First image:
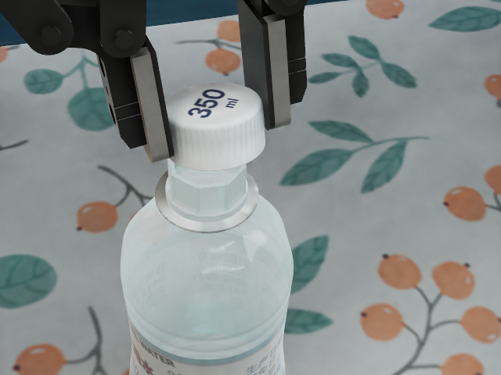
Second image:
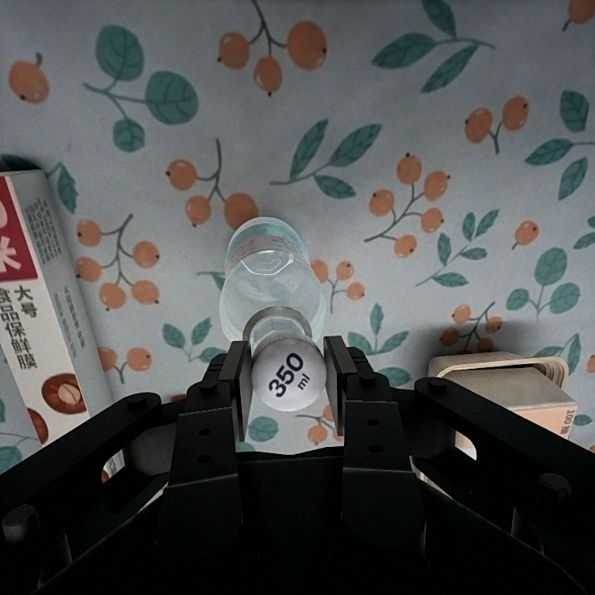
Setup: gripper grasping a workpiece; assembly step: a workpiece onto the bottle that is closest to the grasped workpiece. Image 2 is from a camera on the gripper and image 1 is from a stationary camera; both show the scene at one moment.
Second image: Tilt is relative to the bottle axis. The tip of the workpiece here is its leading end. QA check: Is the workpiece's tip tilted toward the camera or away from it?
The tip is tilted 15° away from the camera.
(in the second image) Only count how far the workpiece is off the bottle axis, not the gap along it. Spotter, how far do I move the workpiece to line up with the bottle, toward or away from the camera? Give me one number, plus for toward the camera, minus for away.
+1.5 mm
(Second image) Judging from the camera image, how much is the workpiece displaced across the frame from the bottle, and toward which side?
2.4 mm toward the right
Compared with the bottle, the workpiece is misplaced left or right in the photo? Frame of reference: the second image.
Right
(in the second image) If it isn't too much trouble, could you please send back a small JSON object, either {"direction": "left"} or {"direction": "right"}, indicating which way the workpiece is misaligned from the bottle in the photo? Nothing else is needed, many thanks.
{"direction": "right"}
